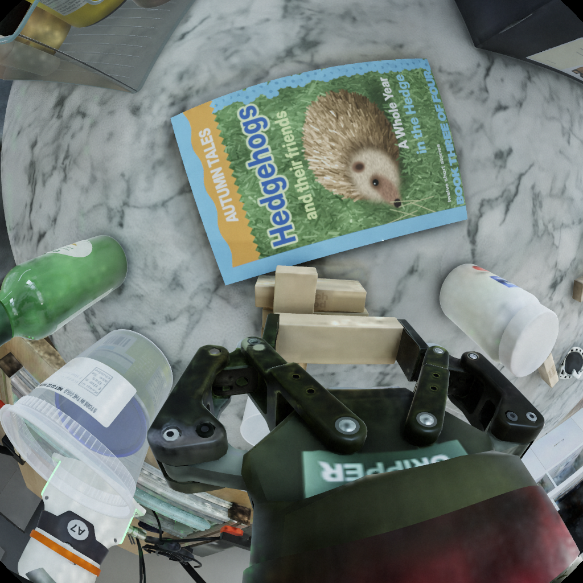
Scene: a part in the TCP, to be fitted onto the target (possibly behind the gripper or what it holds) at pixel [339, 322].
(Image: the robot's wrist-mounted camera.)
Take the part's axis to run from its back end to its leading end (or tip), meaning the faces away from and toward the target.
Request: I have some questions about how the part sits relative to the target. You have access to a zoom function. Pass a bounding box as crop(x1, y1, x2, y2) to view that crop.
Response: crop(270, 240, 450, 420)
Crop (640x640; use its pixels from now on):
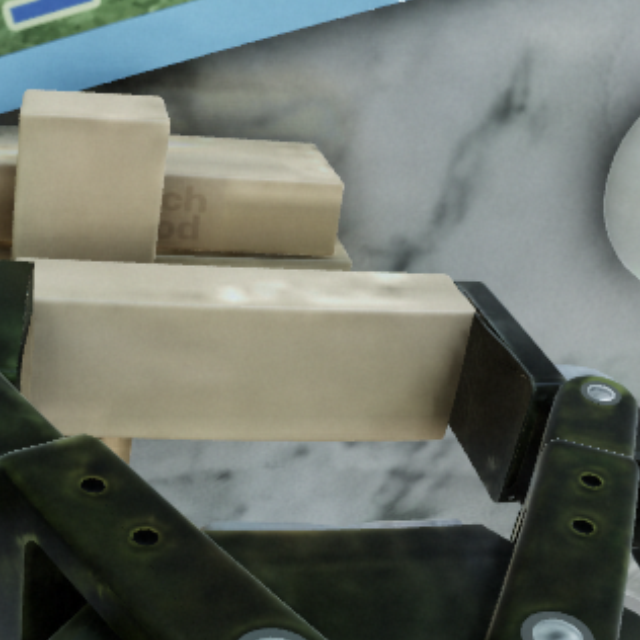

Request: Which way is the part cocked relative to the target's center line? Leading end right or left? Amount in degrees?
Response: 0°

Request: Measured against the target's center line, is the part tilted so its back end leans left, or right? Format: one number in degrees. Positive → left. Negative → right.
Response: 0

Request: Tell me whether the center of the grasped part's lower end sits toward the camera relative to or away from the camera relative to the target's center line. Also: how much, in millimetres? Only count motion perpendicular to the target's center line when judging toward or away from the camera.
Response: toward, 6.0 mm

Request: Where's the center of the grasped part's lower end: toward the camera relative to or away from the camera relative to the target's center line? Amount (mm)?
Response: toward, 6.0 mm

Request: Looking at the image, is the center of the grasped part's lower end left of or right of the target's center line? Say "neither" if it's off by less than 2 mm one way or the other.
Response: left

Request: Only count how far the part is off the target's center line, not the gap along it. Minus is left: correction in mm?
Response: 5.0 mm

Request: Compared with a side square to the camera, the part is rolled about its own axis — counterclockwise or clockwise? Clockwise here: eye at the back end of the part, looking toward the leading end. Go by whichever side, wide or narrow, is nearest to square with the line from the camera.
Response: clockwise

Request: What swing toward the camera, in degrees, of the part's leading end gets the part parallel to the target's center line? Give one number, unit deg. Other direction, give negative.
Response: 1

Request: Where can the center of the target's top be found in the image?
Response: [246, 291]

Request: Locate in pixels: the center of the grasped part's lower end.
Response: [231, 332]

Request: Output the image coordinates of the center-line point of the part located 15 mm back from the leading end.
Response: [243, 376]

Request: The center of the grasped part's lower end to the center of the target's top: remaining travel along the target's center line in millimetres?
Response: 23.3 mm

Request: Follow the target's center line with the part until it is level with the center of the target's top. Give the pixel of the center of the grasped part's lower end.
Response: [214, 273]
